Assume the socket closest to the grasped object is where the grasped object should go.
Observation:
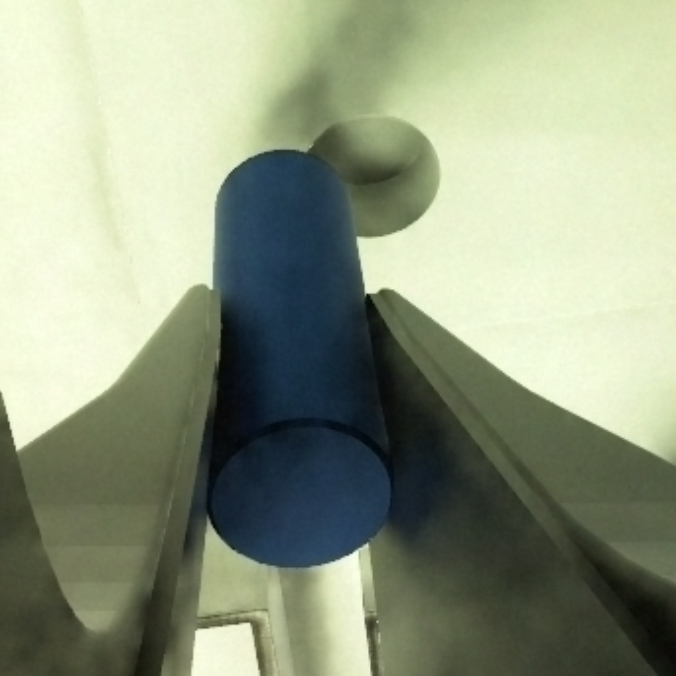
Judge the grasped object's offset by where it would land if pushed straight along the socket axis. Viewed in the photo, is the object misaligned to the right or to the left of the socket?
Left
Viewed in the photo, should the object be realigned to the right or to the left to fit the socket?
Right
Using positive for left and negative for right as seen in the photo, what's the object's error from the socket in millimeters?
+11 mm
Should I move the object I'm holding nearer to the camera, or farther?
I should move it farther.
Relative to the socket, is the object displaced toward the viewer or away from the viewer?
Toward the viewer
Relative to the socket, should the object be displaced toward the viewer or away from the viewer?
Away from the viewer
